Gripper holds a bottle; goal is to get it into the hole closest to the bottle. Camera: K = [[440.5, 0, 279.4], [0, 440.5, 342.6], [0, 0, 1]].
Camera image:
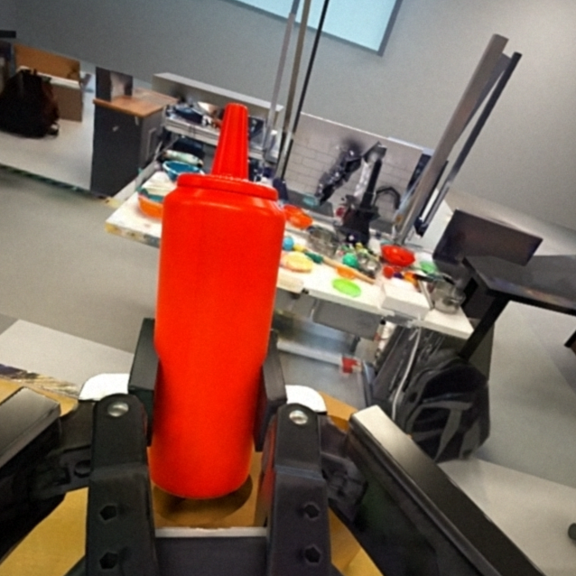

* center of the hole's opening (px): (202, 488)
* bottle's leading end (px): (198, 471)
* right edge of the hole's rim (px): (252, 479)
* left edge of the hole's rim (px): (150, 497)
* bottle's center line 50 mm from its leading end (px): (213, 326)
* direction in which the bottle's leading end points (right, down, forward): [-0.14, 0.96, 0.26]
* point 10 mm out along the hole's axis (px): (200, 464)
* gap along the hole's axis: 11.2 mm
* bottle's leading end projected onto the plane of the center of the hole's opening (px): (201, 498)
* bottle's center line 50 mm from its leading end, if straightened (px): (182, 328)
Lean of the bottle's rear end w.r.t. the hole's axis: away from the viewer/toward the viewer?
away
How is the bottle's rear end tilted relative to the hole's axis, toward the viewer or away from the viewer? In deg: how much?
away, 2 degrees
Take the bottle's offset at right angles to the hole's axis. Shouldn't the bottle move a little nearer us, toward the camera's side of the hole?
No
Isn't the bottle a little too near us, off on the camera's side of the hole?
Yes
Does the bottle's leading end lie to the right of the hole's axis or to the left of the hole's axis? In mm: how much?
left, 0.9 mm
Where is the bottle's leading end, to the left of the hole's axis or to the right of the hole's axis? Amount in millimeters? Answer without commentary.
left, 0.9 mm
